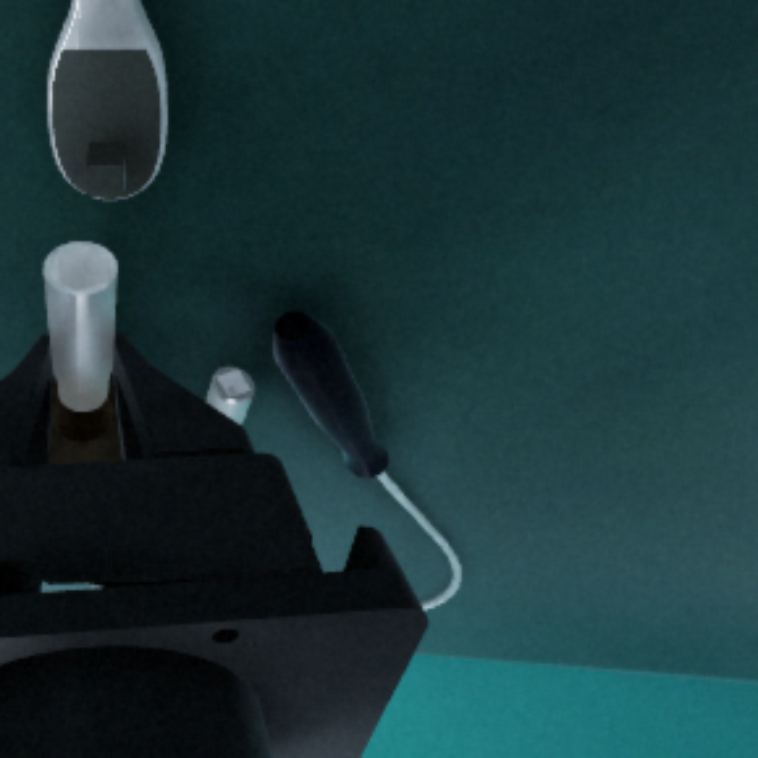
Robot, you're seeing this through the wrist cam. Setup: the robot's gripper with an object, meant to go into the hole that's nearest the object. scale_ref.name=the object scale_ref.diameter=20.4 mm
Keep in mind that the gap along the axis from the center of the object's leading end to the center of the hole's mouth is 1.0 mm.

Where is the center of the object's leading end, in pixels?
(83, 390)
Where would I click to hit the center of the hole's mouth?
(82, 412)
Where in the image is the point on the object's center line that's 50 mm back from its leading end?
(81, 300)
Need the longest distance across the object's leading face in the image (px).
50 px
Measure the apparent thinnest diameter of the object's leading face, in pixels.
44 px
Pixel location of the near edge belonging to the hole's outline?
(83, 442)
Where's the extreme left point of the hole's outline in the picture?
(51, 413)
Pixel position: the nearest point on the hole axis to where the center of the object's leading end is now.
(82, 411)
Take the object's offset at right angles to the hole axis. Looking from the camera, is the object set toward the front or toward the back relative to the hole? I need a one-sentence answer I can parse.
It is set toward the back.
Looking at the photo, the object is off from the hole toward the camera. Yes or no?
No
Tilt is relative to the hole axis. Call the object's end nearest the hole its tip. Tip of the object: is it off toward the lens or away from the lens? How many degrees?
Away from the lens, 2.4°
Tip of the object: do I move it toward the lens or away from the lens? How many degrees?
Toward the lens, 2.4°
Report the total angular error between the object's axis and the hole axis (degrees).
2.4°
